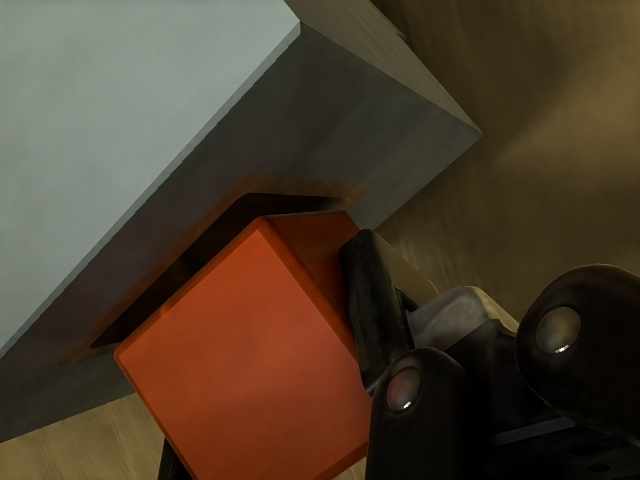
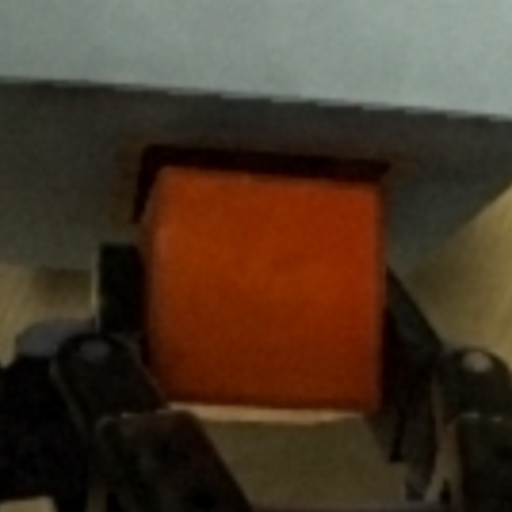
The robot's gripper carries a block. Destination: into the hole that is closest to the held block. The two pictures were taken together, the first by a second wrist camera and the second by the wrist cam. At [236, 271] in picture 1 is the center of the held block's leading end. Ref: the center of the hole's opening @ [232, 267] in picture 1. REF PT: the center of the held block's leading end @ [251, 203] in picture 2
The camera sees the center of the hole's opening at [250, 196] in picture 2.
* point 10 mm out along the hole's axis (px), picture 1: [260, 308]
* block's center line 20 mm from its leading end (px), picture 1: [297, 356]
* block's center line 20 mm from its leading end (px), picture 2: [247, 308]
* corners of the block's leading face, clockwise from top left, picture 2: [159, 160], [385, 181], [321, 236], [137, 220]
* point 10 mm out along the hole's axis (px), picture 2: [249, 247]
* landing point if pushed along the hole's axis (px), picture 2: [251, 196]
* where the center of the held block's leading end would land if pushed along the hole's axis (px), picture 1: [233, 266]
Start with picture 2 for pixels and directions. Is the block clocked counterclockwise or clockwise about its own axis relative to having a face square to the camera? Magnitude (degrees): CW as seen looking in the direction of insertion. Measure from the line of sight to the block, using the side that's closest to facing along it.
12 degrees clockwise
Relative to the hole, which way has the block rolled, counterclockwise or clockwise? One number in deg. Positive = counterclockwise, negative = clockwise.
-2
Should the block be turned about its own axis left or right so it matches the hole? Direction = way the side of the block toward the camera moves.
left
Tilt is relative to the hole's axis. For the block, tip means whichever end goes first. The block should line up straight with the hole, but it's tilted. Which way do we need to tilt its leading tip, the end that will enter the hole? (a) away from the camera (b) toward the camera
a
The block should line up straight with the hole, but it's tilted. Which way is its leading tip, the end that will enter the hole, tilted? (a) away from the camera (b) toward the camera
b
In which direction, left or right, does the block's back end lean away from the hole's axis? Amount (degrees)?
1 degree left
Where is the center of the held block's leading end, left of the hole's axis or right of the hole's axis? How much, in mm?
0.2 mm right
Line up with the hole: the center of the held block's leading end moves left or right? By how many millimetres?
0.2 mm left
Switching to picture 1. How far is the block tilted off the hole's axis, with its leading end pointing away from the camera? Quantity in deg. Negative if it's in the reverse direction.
-4
